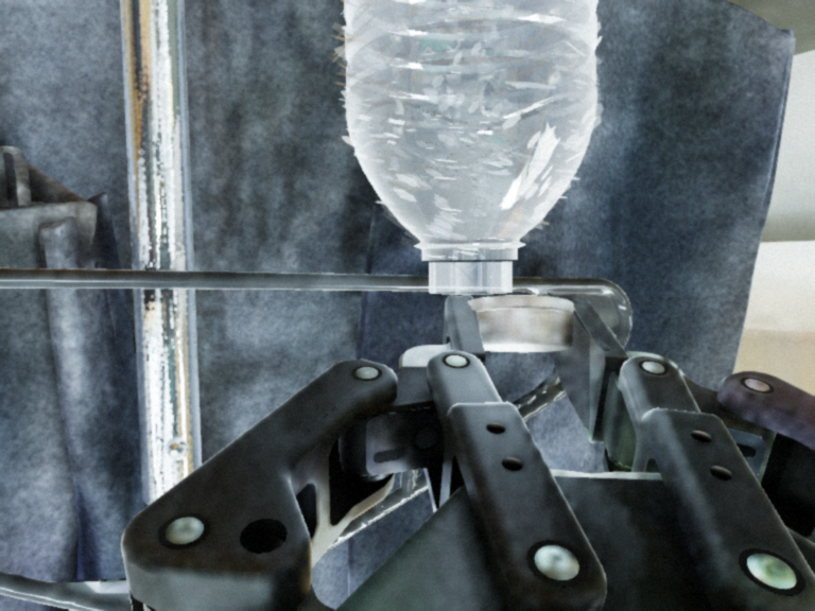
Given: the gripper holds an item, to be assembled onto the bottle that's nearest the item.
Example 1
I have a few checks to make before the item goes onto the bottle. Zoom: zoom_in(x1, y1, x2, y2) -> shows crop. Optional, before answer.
zoom_in(380, 150, 690, 460)
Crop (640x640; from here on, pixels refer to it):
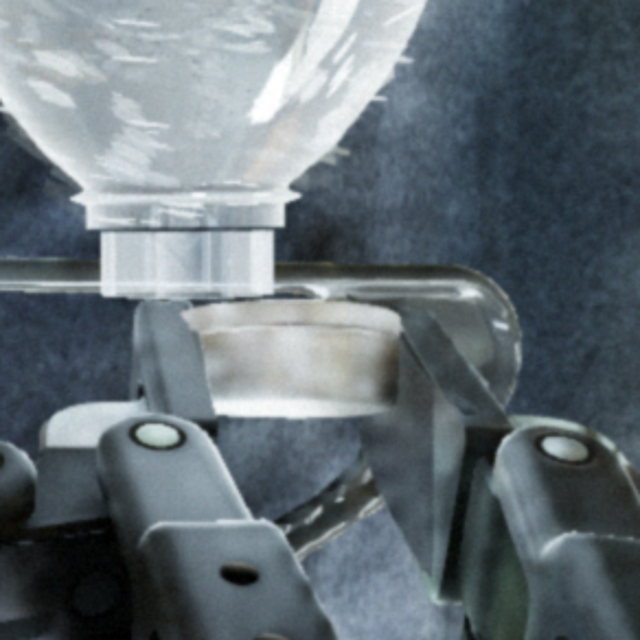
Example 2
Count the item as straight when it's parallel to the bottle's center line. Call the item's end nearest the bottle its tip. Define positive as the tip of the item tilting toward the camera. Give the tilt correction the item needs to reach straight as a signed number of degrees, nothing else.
13
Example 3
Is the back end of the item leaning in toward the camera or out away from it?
toward
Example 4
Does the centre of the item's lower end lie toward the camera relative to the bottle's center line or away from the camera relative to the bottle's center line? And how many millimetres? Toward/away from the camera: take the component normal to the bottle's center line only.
Can't tell exactly from this view: probably between 11 mm toward and 8 mm away. A closer look or another angle would help.
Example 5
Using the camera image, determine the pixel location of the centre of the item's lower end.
(285, 317)
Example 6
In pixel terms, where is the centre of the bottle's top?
(185, 293)
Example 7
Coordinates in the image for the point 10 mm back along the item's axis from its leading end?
(286, 394)
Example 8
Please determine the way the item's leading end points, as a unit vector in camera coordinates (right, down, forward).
[0.02, -0.99, 0.15]
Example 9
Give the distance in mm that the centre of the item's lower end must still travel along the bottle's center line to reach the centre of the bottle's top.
3 mm
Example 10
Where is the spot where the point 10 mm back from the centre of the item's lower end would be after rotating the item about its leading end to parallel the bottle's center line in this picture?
(285, 394)
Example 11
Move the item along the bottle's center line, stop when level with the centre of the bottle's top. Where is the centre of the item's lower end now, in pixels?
(285, 293)
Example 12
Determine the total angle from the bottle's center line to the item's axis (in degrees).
13
